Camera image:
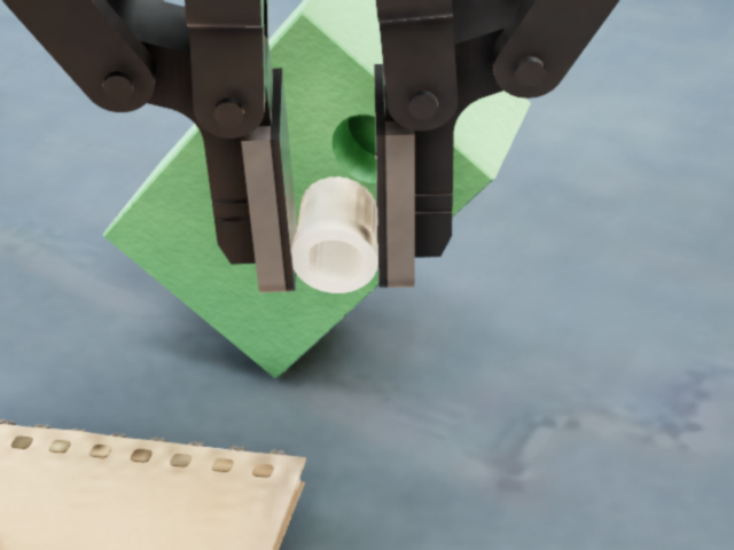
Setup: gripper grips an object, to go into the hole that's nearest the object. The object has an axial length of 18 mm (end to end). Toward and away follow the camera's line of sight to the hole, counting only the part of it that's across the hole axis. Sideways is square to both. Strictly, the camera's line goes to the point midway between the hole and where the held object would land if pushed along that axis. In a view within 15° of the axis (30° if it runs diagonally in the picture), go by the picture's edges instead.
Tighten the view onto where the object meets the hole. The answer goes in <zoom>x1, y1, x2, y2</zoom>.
<zoom>250, 0, 570, 320</zoom>
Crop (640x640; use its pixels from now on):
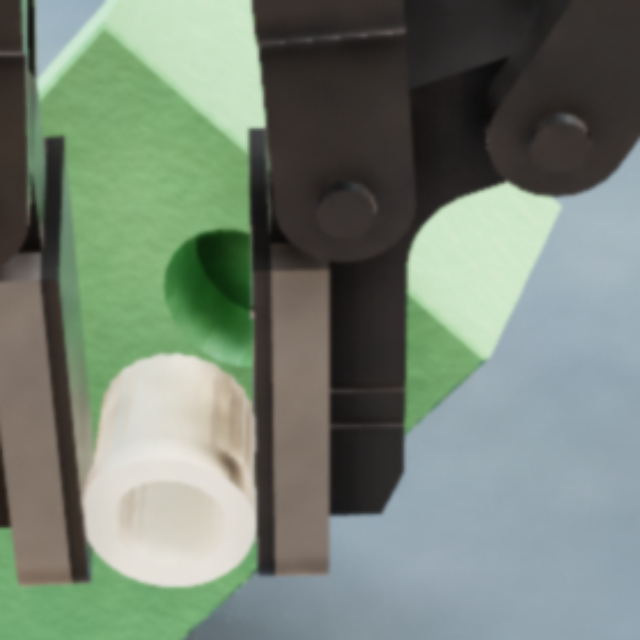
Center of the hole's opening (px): (239, 299)
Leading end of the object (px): (178, 400)
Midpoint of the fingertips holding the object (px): (170, 462)
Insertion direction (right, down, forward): [0.29, -0.54, 0.79]
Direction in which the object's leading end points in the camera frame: [0.05, -0.67, 0.74]
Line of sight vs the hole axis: 34°
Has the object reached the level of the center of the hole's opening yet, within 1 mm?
No
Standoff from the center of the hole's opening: 28.1 mm
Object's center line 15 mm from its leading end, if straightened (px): (128, 482)
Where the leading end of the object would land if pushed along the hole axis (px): (262, 262)
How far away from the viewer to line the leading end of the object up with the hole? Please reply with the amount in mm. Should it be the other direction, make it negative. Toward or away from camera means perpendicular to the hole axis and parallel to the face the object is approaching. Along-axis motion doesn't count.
+5.4
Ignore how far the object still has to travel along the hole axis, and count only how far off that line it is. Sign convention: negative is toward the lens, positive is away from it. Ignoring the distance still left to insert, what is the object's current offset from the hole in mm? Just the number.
-5.4
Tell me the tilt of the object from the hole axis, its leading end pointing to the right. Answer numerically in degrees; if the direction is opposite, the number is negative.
-16
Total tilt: 16°
